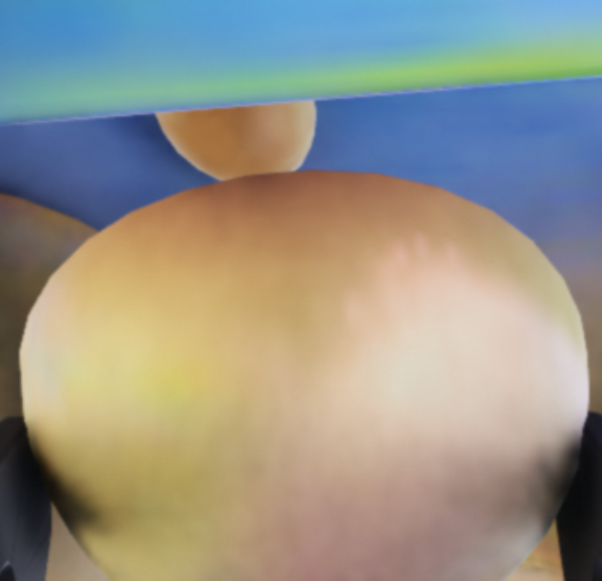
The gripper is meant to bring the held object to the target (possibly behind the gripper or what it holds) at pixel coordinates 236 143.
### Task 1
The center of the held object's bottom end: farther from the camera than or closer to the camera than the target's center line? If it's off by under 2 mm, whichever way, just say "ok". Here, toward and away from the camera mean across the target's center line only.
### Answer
Farther
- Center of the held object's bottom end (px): [308, 383]
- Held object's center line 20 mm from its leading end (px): [311, 558]
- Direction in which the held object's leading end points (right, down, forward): [-0.02, -0.71, 0.70]
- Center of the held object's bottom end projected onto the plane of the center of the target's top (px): [283, 192]
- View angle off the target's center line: 37 deg
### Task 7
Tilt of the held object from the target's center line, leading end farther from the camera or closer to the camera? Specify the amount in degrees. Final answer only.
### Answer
Closer, 1 deg
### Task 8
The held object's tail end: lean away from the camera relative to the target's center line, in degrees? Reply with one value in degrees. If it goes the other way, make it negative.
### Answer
1
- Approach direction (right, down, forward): [-0.11, -0.69, 0.71]
